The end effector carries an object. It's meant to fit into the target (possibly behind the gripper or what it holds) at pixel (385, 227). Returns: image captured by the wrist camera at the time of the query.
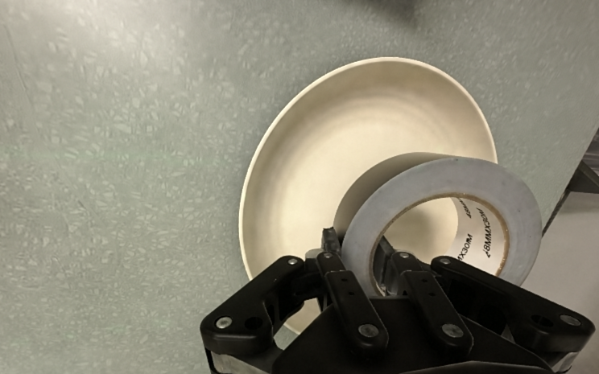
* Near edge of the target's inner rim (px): (250, 174)
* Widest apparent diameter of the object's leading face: 160 px
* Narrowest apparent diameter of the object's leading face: 134 px
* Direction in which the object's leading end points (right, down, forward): [0.00, -0.41, 0.91]
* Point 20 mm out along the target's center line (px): (399, 233)
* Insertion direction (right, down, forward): [-0.29, -0.31, 0.90]
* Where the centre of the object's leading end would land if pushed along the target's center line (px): (386, 224)
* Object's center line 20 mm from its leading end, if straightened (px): (425, 239)
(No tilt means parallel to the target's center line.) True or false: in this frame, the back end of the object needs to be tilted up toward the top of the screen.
True
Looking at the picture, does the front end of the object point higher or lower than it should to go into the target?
higher
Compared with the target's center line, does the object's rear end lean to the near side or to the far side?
Near side
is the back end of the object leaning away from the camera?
no
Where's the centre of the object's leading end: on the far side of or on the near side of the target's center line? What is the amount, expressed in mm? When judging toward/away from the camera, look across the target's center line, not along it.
0.9 mm to the near side
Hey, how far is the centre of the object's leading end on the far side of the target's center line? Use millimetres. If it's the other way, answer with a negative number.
-0.9
